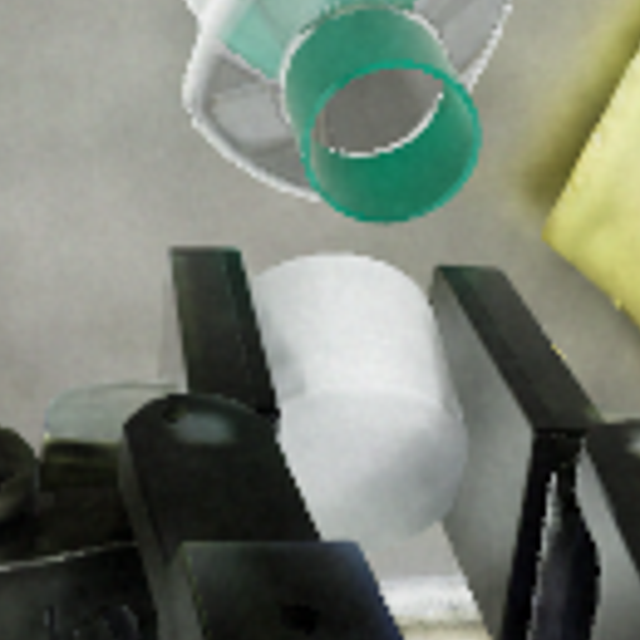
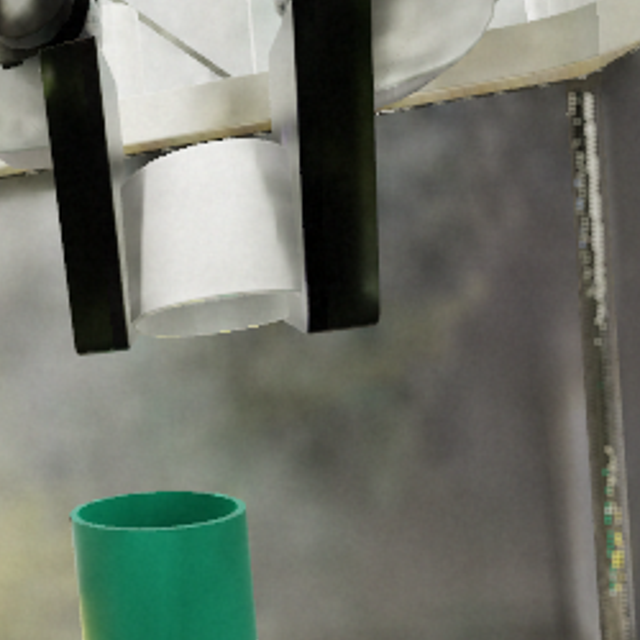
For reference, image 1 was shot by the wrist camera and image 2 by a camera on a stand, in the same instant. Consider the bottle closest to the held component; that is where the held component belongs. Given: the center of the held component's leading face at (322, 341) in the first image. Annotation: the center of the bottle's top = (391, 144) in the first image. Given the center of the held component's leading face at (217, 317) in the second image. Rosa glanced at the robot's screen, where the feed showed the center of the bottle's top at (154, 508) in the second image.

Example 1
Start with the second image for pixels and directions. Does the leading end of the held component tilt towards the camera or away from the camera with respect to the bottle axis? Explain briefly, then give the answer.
Leading end at (217, 317)
10 mm back along its center line: (209, 243)
If it were straight, that would be at (210, 240)
The difference has a component of 2.1 px away from the camera
At about 1.27 px/mm, that's 2.1 / 1.27 = 1.7 mm
Its back end leans asin(1.7 / 10) = 10° that way, so its leading end points towards the camera
Final answer: Towards

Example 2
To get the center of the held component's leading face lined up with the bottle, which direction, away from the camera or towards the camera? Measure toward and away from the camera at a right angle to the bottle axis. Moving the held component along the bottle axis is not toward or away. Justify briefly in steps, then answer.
The second image: leading end at (217, 317), bottle at (154, 508)
The first image: leading end at (322, 341), bottle at (391, 144)
Let g be the gap along the axis, d the offset away from the second image's camera, and s the offset to the right in the second image
s ≈ 9.5 mm
In the second image it looks 24.2 mm out along the axis: 0.97 g + 0.22 d - 0.01 s = 24.2
In the first image it looks 15.9 mm out along the axis: 0.46 g + 0.79 d - 0.41 s = 15.9
Solving: g = 22.3 mm, d = 12.1 mm
Final answer: Towards
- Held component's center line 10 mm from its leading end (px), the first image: (337, 410)
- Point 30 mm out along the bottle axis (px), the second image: (130, 255)
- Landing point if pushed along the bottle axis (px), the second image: (232, 484)
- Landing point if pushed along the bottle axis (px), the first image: (295, 237)

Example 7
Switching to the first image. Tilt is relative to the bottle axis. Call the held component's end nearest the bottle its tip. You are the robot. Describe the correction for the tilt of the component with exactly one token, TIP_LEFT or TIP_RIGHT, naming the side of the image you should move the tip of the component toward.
TIP_LEFT

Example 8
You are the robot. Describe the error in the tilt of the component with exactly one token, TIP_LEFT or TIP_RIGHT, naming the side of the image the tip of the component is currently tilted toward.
TIP_RIGHT
